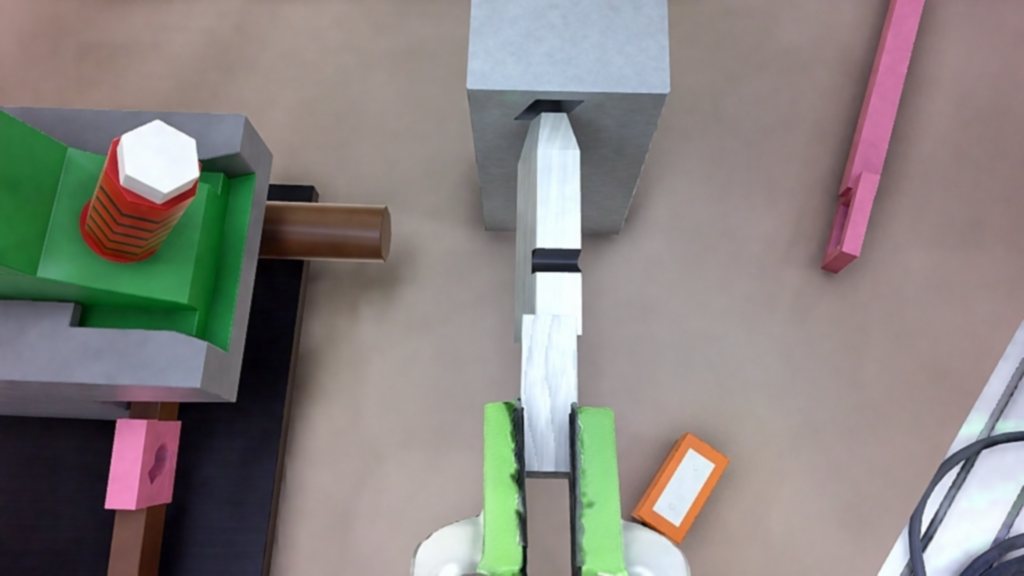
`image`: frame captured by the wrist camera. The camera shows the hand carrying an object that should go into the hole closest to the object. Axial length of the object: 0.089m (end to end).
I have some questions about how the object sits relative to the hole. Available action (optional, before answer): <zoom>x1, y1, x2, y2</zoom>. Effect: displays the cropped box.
<zoom>410, 80, 690, 360</zoom>
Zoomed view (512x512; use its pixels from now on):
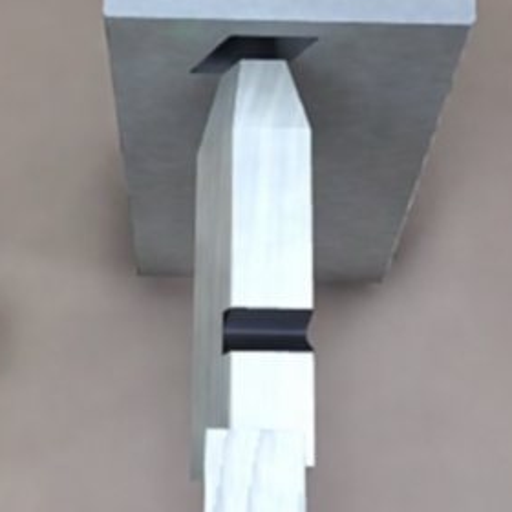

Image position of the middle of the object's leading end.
[253, 67]

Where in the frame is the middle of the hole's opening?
[252, 55]

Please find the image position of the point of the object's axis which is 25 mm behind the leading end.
[252, 229]

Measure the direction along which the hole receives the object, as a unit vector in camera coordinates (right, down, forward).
[0.03, -0.96, 0.29]

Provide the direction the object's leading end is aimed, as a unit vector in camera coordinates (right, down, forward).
[0.02, -0.94, 0.34]

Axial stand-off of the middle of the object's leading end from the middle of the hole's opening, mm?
0.9 mm

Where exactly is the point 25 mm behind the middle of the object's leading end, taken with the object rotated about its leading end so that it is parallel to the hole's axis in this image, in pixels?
[249, 233]

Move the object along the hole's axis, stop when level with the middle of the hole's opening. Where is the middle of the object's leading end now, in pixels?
[253, 61]

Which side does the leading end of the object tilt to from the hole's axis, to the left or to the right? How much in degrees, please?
1° left

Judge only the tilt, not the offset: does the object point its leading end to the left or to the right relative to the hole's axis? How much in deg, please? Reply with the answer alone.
1° left

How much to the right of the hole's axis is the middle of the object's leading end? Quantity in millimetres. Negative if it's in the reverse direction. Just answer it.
0.1

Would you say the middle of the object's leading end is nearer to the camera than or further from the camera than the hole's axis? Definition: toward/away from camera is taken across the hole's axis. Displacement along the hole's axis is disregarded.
further

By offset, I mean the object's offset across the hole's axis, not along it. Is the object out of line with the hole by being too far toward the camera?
No

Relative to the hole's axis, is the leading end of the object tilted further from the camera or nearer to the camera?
further

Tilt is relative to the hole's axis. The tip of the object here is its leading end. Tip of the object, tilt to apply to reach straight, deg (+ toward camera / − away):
3°
